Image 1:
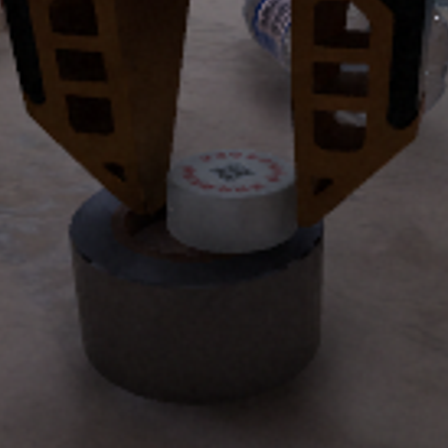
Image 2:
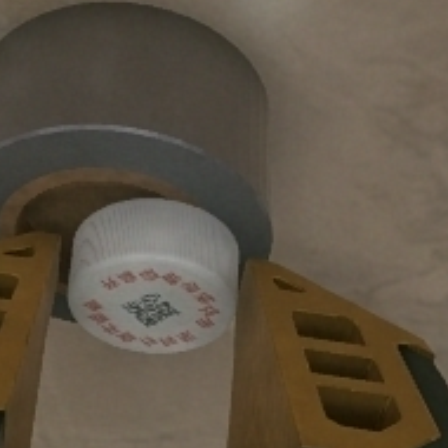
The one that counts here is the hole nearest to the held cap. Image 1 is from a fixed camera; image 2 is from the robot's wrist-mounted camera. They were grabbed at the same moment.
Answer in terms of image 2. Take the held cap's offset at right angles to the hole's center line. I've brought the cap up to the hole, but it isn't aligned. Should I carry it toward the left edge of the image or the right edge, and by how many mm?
The left edge, 9.1 mm
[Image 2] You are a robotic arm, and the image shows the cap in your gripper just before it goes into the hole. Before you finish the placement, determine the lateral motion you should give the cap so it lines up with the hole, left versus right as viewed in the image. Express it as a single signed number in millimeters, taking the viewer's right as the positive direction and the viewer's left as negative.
-9.1 mm
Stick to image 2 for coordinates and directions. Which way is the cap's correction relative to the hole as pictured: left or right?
Left
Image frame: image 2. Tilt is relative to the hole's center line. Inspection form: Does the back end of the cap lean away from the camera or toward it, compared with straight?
The back end leans 2° toward the camera.
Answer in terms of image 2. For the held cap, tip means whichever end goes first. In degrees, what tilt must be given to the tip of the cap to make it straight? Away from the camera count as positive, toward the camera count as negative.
-2°
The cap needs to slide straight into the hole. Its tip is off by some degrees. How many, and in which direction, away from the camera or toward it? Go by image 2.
2 degrees, away from the camera.
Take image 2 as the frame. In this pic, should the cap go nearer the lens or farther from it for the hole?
Nearer
